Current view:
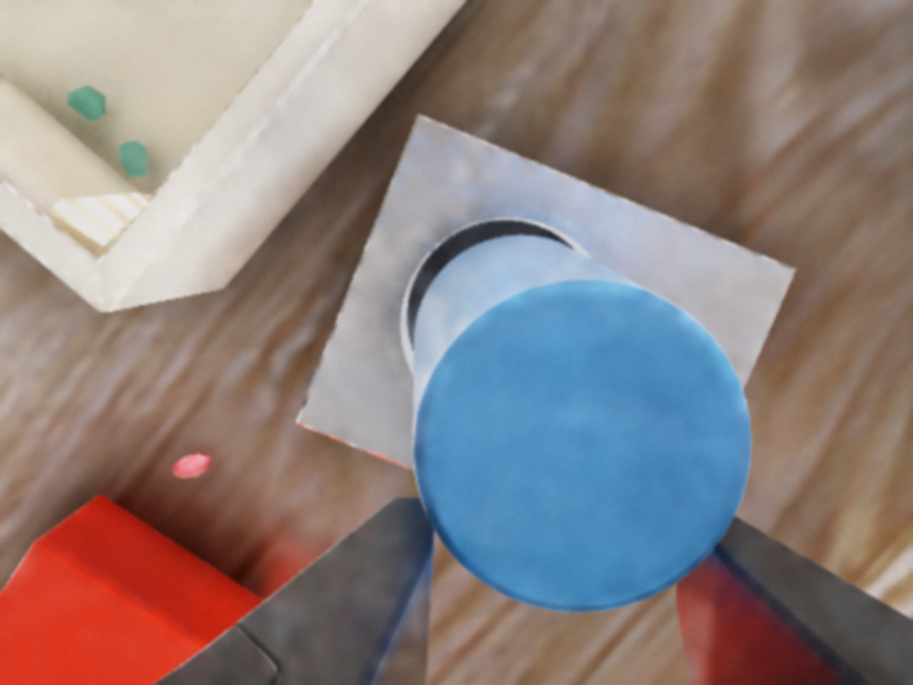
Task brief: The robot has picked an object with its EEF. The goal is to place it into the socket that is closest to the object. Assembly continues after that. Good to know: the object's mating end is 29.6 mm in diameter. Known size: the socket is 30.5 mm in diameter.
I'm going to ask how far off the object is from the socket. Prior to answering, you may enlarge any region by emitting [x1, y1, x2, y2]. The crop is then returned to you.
[270, 100, 720, 550]
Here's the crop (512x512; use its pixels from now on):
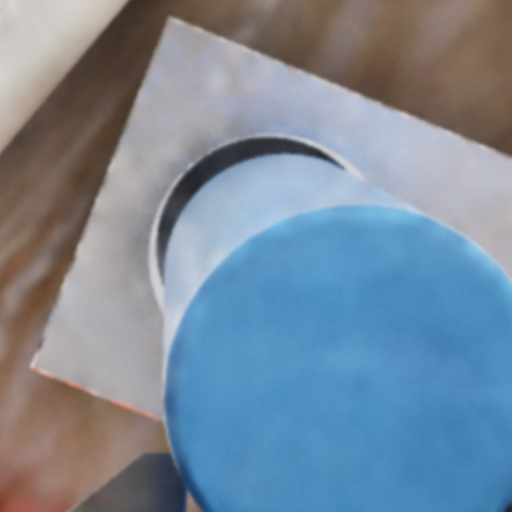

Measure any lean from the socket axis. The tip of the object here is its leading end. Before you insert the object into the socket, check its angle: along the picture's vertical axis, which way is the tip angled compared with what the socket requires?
Up

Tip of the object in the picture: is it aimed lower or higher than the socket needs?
higher

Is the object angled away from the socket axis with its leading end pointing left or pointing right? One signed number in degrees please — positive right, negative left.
-3

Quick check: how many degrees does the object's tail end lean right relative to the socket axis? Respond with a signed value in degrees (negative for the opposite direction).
3

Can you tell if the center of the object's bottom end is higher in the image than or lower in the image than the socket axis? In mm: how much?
1.8 mm lower

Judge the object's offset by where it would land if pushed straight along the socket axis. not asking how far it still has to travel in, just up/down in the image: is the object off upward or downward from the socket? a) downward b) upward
a
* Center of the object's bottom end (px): (283, 273)
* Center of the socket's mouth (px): (270, 257)
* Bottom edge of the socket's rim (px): (269, 378)
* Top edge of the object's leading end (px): (285, 153)
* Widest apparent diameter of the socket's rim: 244 px
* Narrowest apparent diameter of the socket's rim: 241 px
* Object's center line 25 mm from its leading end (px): (307, 311)
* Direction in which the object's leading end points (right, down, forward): [-0.04, -0.16, 0.99]

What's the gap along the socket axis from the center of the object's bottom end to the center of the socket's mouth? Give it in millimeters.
Unclear when looking along the axis: roughly 0 to 12 mm. A look from the side would help.
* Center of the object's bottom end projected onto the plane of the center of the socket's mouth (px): (282, 272)
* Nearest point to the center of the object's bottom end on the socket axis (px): (270, 258)
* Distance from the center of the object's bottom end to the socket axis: 2.4 mm
